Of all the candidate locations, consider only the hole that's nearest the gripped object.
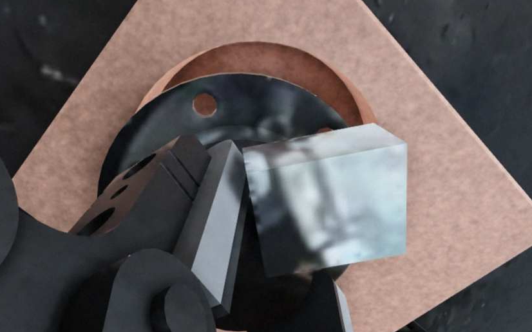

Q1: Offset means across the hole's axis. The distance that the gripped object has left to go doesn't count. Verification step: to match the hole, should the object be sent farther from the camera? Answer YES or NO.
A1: NO

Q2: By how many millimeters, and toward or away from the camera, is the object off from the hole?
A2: 4.4 mm away from the camera.

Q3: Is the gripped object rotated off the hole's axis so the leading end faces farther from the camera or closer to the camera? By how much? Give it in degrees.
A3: 0°

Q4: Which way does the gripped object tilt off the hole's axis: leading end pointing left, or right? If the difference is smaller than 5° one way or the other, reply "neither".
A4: Left

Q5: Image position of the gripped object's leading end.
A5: [235, 209]

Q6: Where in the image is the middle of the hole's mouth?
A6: [251, 182]

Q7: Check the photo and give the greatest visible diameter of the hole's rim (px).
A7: 263 px

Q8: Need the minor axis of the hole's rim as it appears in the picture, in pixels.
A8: 245 px

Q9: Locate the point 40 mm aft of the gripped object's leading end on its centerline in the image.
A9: [244, 314]

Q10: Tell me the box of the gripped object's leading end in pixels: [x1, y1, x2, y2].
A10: [102, 71, 366, 312]

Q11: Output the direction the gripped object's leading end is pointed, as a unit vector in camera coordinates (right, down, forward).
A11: [-0.03, -0.42, 0.91]

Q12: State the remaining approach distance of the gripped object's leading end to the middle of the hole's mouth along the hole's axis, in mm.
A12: 9.8 mm

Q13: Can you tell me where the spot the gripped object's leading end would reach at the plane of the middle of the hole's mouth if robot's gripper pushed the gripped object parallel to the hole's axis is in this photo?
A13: [238, 195]
